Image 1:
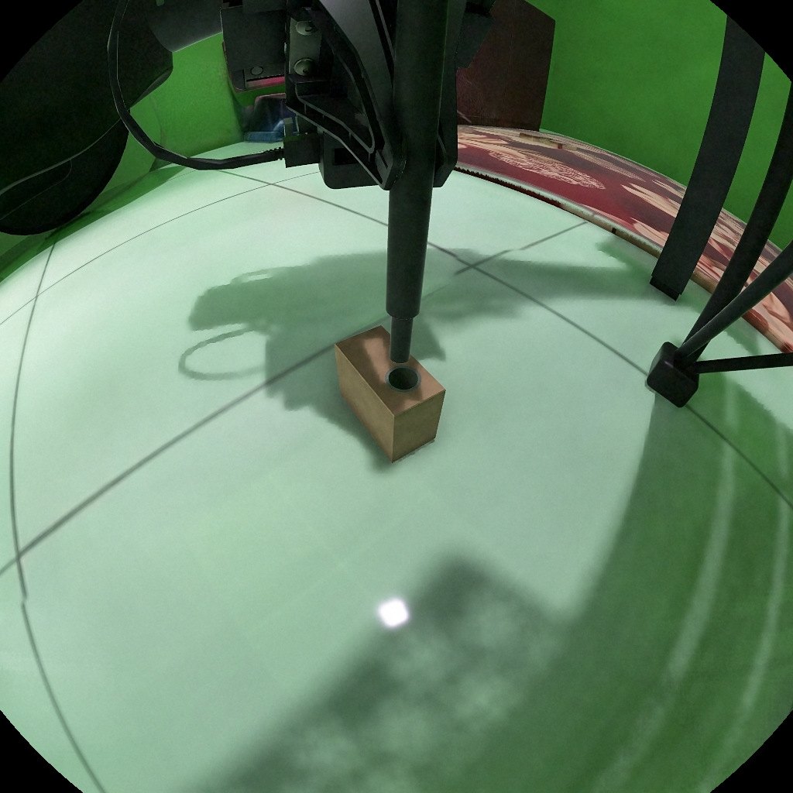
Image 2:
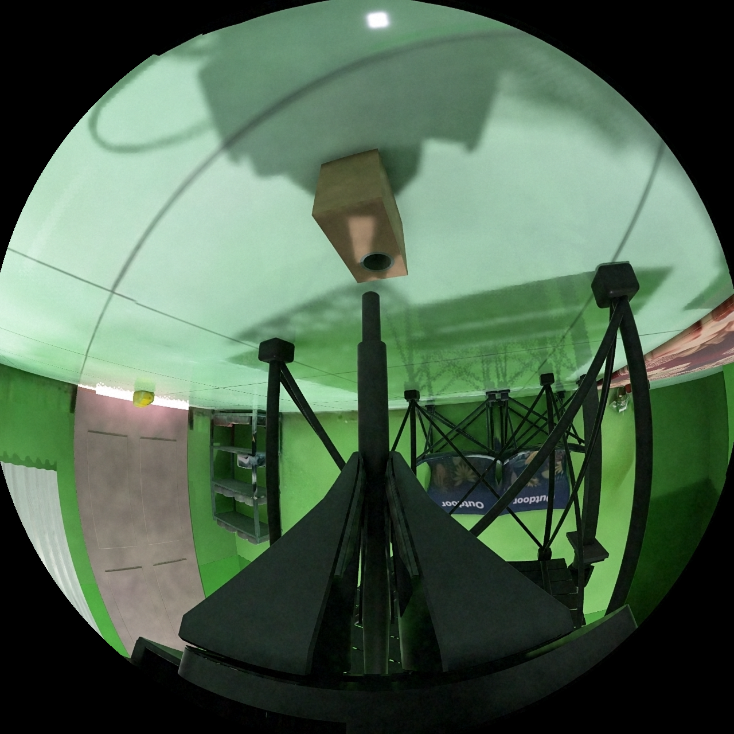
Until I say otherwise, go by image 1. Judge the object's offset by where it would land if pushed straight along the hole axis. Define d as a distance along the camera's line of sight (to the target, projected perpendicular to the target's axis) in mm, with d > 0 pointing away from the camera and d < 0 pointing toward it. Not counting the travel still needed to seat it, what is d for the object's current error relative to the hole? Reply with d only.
-3.9
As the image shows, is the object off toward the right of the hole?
No
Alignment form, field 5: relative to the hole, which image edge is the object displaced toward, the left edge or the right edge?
Left edge
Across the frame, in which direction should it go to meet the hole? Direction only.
right
